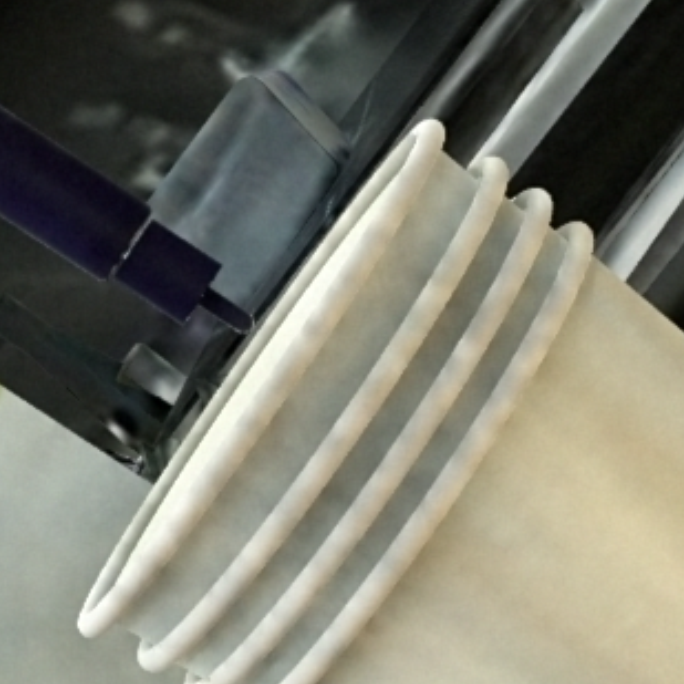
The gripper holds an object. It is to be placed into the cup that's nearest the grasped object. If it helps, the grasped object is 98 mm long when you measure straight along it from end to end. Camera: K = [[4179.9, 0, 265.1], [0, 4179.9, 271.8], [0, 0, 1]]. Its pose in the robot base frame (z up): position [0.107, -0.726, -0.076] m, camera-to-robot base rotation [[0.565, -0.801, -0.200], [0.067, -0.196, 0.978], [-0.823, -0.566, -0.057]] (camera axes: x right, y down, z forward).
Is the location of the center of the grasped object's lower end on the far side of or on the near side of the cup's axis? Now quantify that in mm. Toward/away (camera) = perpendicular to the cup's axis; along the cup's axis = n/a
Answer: Can't tell exactly from this view: probably between 9.0 mm to the near side and 8.0 mm to the far side. A closer look or another angle would help.
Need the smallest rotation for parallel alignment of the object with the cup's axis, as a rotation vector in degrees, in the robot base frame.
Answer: [3, 2, 0]
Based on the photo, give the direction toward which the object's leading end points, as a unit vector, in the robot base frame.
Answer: [0.03, -0.06, -1.00]
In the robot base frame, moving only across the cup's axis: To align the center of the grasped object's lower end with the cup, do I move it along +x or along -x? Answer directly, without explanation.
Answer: -x
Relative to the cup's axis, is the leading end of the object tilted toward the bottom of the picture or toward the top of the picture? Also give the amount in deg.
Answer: 1 degree up
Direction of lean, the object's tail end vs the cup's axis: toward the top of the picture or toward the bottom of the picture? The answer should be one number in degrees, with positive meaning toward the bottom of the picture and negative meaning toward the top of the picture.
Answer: 1
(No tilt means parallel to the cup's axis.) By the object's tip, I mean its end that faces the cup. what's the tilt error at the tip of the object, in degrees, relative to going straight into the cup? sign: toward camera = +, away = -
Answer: +3°
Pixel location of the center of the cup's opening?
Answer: (253, 372)
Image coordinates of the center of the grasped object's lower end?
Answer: (252, 328)
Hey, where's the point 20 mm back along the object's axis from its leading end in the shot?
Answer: (121, 241)
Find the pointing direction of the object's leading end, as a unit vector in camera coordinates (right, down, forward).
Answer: [0.83, 0.55, 0.00]
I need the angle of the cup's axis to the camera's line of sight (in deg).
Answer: 86
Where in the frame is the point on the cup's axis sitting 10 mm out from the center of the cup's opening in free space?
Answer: (189, 327)
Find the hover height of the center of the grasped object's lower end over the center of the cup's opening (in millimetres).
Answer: 3.3
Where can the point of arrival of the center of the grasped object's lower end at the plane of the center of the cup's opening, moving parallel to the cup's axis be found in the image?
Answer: (273, 342)
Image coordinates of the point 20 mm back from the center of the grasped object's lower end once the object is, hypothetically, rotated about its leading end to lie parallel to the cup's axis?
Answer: (122, 239)
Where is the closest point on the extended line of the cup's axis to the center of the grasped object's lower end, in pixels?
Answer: (232, 357)
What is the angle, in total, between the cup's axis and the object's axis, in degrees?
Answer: 4
